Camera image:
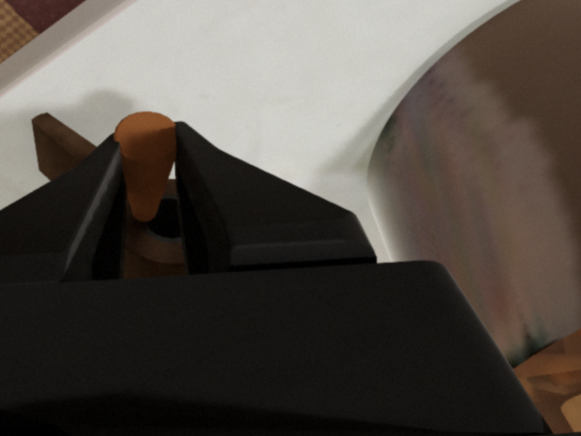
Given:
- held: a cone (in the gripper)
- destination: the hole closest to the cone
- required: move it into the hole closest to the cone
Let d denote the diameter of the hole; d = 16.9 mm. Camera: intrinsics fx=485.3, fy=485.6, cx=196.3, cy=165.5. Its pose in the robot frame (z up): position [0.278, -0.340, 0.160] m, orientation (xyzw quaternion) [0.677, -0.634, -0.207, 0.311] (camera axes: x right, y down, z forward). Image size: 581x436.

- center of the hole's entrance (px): (170, 217)
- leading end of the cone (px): (144, 213)
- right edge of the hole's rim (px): (196, 219)
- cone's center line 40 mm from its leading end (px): (147, 134)
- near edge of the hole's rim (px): (169, 238)
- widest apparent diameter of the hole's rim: 52 px
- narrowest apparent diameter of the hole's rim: 39 px
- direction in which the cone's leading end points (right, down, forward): [-0.11, 0.58, 0.81]
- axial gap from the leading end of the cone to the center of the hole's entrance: 1 mm
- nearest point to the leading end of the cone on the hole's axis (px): (171, 214)
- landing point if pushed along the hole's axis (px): (144, 215)
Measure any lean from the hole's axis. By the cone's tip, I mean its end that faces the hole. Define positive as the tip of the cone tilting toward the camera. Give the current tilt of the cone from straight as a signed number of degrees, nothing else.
-11
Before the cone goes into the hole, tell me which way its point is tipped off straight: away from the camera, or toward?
Away
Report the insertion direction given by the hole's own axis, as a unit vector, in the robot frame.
[-1.00, 0.00, 0.00]
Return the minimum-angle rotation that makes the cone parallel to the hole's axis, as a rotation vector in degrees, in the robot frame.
[0, 11, -1]
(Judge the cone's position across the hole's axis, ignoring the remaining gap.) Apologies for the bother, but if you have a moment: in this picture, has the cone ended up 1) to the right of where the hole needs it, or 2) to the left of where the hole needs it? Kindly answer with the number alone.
2
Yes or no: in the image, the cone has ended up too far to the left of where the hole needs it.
Yes
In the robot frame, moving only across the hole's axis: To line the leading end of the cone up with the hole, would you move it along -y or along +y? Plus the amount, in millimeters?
-y, 9 mm
